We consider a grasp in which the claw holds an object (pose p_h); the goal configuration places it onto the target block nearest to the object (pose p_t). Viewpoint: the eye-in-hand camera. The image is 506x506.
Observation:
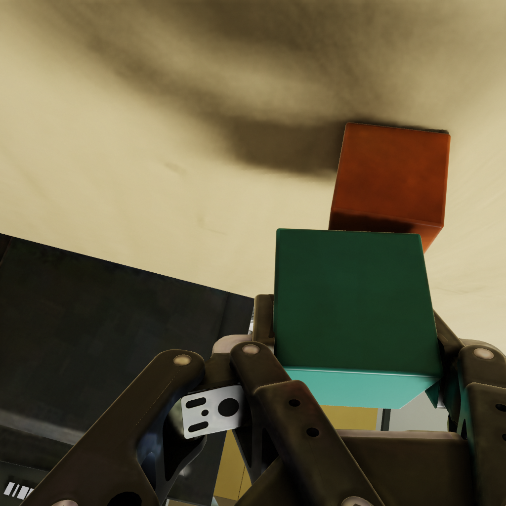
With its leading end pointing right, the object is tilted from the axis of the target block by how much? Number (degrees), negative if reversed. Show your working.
Leading end at (338, 263)
50 mm back along its center line: (343, 391)
If it were straight, that would be at (316, 391)
The difference has a component of 26.8 px right
At about 2.93 px/mm, that's 26.8 / 2.93 = 9.1 mm
Its rear end leans asin(9.1 / 50) = 10° that way, so its leading end points left
Answer: -10
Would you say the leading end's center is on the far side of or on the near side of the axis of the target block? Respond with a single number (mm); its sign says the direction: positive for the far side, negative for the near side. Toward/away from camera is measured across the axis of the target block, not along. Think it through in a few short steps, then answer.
Leading end at (338, 263), target block at (377, 240)
Gap along the axis ≈ 10.6 mm
Pushed straight on, it lands at (342, 238)
Its miss has a component of 3.6 px to the far side
Scale that way ≈ 1.0 px/mm
Offset = 3.6 / 1.0 = 3.6 mm
Answer: 3.6
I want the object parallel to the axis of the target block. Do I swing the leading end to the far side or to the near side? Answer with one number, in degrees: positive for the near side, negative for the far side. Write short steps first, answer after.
If it were straight, the object would be seen about 70° from end-on
It's seen about 61° from end-on
Its rear end leans 70 - 61 = 9° to the near side, so its leading end points to the far side
Answer: 9
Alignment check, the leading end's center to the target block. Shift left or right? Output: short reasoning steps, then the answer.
Leading end at (338, 263), target block at (377, 240)
Gap along the axis ≈ 10.6 mm
Pushed straight on, it lands at (342, 238)
Its miss has a component of 35.2 px left
Scale that way ≈ 2.58 px/mm
Offset = 35.2 / 2.58 = 13.6 mm
Answer: Right
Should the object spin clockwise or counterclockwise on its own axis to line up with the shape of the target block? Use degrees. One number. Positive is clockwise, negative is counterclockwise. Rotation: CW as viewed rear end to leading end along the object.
-3
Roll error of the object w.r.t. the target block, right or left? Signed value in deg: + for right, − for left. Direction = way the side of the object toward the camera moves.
3
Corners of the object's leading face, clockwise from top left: (276, 226), (422, 232), (387, 292), (273, 286)
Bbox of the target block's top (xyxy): [324, 209, 446, 265]
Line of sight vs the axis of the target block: 66 deg
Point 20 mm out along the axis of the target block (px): (371, 288)
